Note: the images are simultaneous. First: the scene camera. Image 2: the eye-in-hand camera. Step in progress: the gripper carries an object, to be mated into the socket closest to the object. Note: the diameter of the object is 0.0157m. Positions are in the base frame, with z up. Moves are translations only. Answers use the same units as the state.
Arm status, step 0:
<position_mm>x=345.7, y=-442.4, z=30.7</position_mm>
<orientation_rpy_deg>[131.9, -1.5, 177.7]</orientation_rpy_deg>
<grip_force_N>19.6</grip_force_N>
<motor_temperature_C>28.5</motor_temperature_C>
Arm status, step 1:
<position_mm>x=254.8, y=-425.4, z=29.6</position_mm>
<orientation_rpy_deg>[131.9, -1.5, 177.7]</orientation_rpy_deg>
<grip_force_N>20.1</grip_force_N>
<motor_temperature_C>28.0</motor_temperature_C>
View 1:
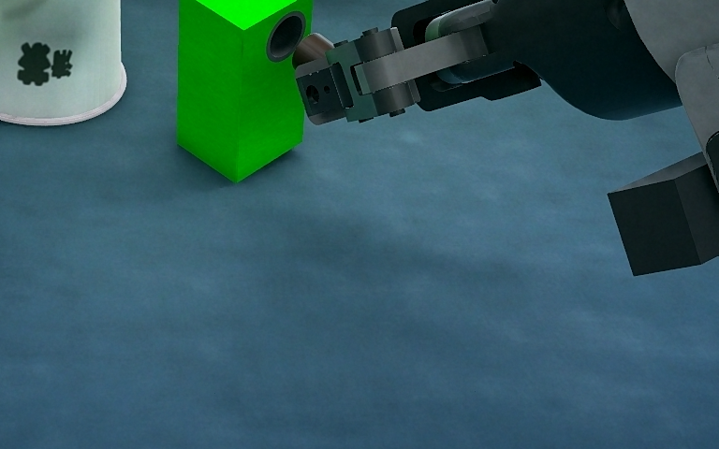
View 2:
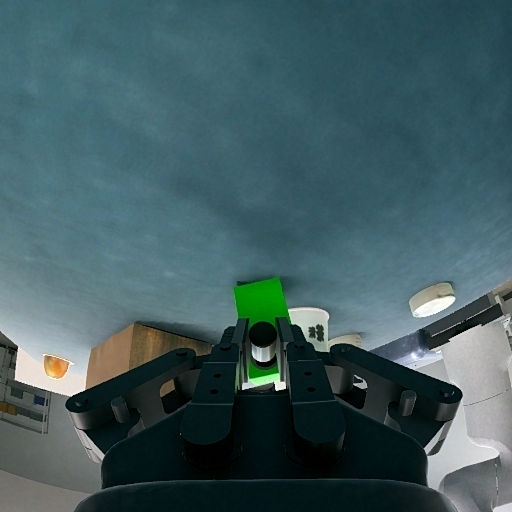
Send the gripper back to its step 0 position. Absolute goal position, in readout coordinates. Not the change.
x=345.7, y=-442.4, z=30.7
